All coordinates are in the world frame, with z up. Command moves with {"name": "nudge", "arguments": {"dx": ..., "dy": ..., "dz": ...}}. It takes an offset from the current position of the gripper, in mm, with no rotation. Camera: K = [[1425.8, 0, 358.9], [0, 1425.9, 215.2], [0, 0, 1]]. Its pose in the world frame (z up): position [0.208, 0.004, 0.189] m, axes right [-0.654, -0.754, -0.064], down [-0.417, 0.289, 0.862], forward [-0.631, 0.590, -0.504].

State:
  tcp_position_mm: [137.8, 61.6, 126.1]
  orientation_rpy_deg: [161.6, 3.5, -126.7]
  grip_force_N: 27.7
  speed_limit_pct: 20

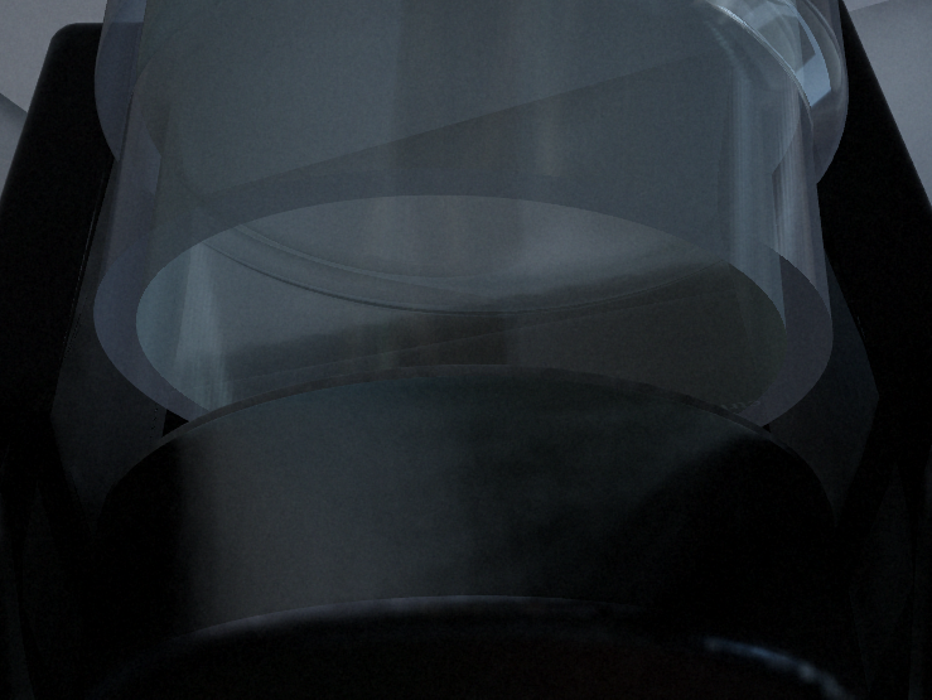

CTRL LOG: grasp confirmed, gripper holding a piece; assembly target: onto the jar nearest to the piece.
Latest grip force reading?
27.7 N

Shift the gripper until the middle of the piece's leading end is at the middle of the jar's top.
{"name": "nudge", "arguments": {"dx": 14.2, "dy": -10.4, "dz": -4.5}}
